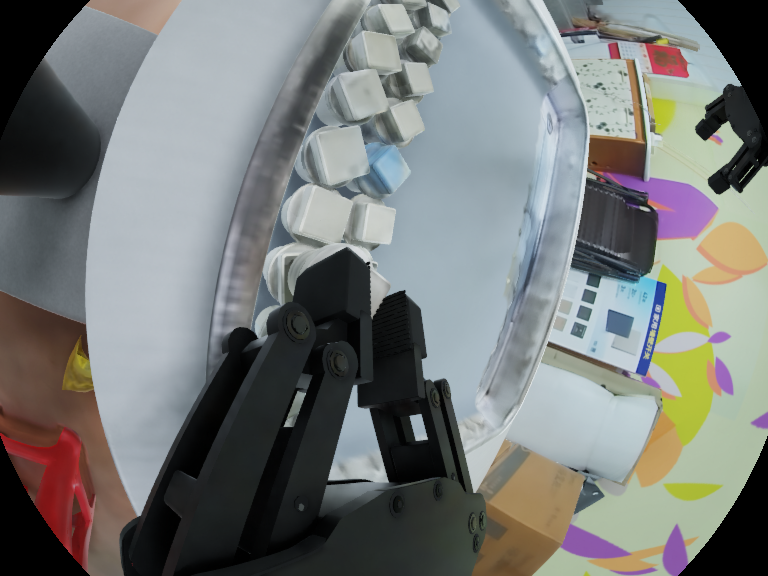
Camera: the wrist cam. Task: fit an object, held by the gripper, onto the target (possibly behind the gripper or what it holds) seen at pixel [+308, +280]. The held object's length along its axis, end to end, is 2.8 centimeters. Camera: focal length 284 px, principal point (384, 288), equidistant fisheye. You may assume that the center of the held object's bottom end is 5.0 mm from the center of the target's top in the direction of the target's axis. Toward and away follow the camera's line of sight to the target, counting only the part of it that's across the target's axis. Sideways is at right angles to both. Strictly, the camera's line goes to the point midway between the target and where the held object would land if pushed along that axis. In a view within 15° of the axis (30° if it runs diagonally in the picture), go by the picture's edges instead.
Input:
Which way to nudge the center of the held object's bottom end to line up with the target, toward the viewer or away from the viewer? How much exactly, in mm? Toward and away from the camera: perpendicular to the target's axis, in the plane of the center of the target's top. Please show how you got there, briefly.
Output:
Leading end at (312, 276), target at (308, 280)
Gap along the axis ≈ 5.0 mm
Pushed straight on, it lands at (305, 273)
Its miss has a component of 5.8 px toward the viewer
Scale that way ≈ 2.36 px/mm
Offset = 5.8 / 2.36 = 2.5 mm
Answer: away, 2.5 mm
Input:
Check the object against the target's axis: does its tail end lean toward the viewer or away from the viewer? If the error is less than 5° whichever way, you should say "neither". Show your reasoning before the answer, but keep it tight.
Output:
Leading end at (312, 276)
10 mm back along its center line: (326, 282)
If it were straight, that would be at (326, 282)
The difference has a component of 0.0 px away from the viewer
At about 2.59 px/mm, that's 0.0 / 2.59 = 0.0 mm
Its tail end leans asin(0.0 / 10) = 0° that way
Answer: neither
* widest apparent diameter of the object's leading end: 56 px
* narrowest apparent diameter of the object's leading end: 48 px
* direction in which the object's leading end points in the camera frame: [-0.66, -0.24, 0.71]
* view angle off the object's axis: 30°
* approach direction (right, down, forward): [-0.66, -0.24, 0.71]
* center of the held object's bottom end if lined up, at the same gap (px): (314, 284)
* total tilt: 0°
